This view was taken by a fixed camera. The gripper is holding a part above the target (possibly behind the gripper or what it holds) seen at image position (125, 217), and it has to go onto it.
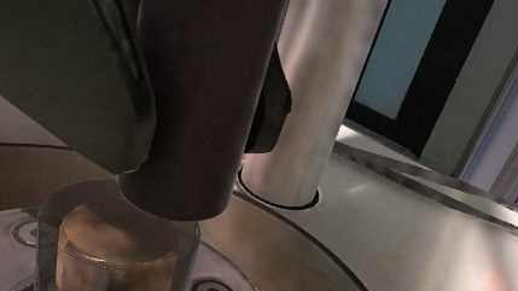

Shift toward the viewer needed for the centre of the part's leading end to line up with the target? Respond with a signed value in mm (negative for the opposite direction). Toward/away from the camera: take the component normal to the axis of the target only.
1.8
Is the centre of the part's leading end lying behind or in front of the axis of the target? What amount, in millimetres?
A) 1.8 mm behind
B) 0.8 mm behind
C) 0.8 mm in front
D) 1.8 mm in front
A
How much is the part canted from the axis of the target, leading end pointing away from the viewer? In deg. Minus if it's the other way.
0
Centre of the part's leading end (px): (174, 191)
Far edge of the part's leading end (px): (178, 163)
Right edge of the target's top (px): (201, 230)
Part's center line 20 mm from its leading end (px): (197, 81)
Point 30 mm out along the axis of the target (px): (152, 43)
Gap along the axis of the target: 5.8 mm
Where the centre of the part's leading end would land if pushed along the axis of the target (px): (168, 218)
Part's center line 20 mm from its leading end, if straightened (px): (197, 80)
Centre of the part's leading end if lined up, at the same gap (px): (130, 188)
